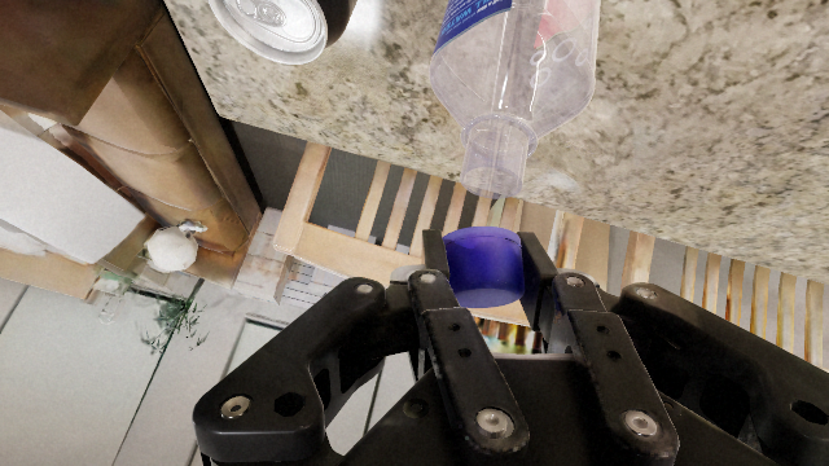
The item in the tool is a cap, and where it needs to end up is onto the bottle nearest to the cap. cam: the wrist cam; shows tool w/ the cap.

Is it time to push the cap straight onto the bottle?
No. Tilt the cap's back end 13° left, pivoting on its leading end. Move the cap 0.20 cm closer to the camera. Then push it straight on.
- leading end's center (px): (478, 243)
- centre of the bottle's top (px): (490, 182)
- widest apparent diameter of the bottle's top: 63 px
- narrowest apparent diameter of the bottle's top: 33 px
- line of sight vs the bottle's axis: 58°
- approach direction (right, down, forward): [0.23, -0.89, 0.39]
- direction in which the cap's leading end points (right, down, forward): [0.00, -0.90, 0.43]
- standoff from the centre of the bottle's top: 2.65 cm
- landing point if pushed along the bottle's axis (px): (489, 185)
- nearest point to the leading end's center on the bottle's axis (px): (479, 241)
